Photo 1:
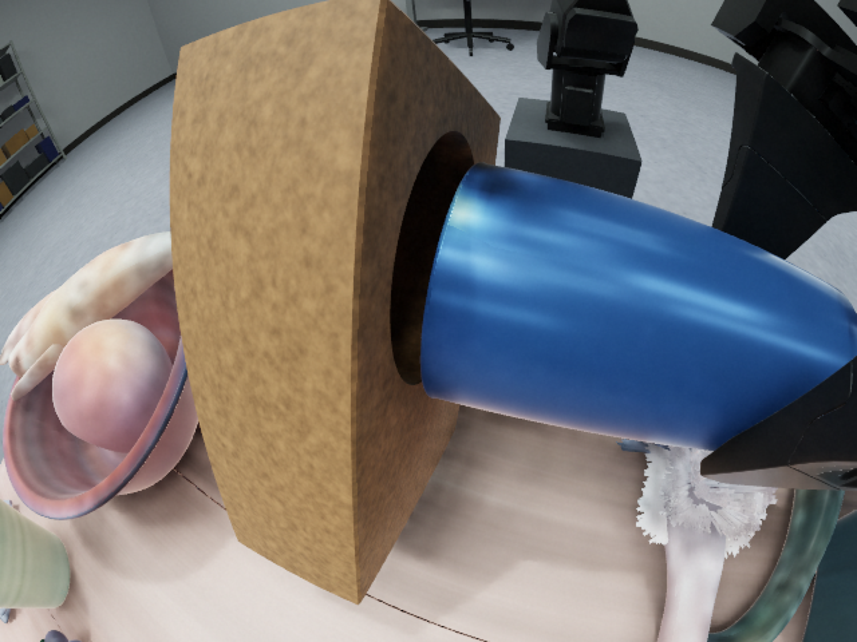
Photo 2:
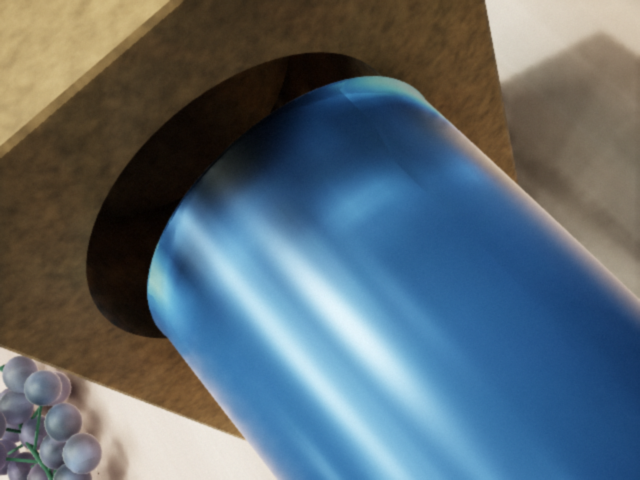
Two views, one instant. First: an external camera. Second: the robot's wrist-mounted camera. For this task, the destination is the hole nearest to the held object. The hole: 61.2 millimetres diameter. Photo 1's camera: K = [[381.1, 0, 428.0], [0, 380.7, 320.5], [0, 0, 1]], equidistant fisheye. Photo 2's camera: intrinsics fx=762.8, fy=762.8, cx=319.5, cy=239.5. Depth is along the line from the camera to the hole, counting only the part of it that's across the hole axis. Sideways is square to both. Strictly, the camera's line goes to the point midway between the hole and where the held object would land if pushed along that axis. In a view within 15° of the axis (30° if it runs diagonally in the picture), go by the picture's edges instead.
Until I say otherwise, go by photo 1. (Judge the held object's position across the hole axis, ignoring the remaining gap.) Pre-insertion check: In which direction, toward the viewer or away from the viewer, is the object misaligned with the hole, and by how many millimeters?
Away from the viewer, 5 mm

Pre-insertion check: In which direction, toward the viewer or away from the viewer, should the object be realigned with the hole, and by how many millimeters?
Toward the viewer, 5 mm

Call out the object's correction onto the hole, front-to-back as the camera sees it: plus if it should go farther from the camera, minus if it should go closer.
-5 mm

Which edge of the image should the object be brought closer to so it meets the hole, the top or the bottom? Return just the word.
top

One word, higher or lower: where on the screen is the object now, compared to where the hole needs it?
lower

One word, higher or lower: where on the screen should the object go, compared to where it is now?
higher
